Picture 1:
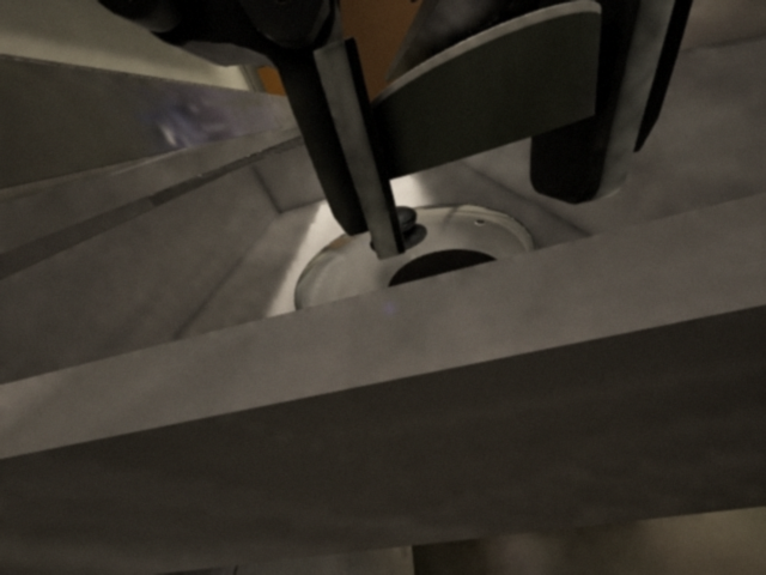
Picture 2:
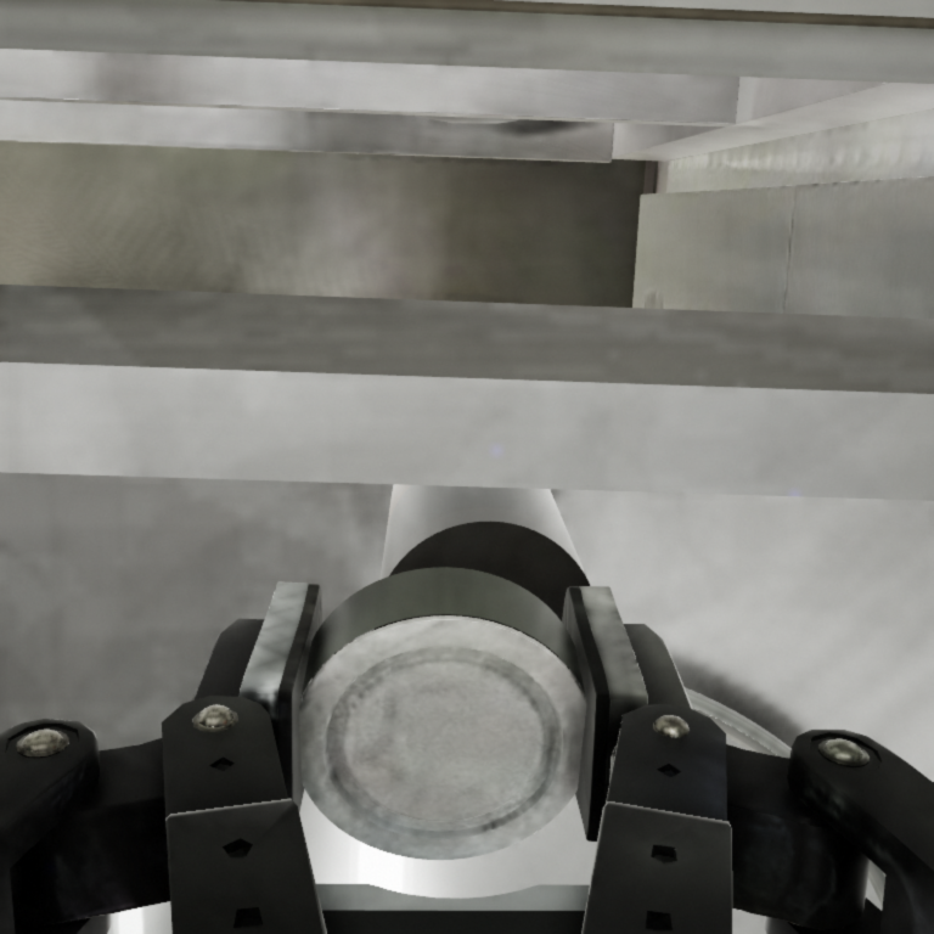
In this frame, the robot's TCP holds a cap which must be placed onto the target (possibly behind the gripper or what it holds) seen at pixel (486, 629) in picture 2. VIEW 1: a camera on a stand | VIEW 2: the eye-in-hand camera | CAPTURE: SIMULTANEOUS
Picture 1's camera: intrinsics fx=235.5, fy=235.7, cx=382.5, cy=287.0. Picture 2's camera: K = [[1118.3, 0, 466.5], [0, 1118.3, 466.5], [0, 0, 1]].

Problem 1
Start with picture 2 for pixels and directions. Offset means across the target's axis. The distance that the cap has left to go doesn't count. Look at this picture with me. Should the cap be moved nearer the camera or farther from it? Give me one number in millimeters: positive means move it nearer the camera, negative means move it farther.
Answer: -6 mm

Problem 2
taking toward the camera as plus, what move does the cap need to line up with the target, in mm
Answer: -6 mm

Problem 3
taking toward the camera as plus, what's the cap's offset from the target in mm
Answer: +6 mm

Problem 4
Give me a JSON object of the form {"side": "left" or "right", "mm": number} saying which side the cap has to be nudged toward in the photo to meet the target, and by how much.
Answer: {"side": "right", "mm": 8}

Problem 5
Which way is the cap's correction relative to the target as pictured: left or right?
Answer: Right

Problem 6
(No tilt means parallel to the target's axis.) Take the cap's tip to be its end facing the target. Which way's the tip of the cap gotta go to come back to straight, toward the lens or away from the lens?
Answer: Away
